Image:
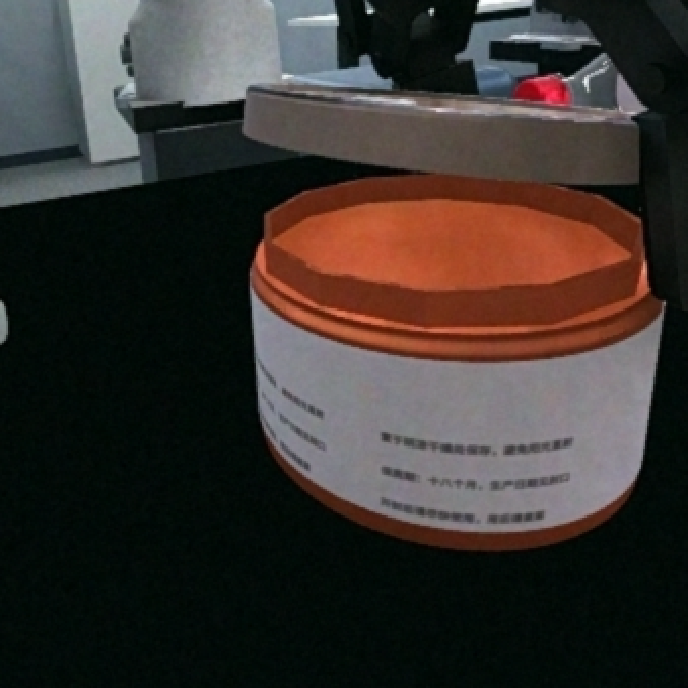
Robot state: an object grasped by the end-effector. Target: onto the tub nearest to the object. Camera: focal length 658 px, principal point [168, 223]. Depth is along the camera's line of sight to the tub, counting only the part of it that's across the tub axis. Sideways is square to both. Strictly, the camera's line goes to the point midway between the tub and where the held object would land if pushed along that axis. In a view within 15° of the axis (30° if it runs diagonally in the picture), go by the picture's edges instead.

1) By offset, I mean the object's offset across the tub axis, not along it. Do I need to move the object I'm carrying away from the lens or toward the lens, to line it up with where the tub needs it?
I need to move it toward the lens.
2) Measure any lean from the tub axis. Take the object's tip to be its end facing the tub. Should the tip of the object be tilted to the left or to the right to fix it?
The tip should be tilted to the right.
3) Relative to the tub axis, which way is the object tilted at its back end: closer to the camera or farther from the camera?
Farther
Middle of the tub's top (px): [436, 218]
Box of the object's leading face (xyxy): [242, 123, 661, 185]
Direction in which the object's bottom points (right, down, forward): [-0.07, 0.97, 0.25]
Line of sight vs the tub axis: 71°
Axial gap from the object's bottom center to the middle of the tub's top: 15 mm
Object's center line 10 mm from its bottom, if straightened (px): [431, 102]
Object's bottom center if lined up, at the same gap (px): [437, 154]
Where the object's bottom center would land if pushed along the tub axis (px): [429, 208]
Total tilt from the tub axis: 10°
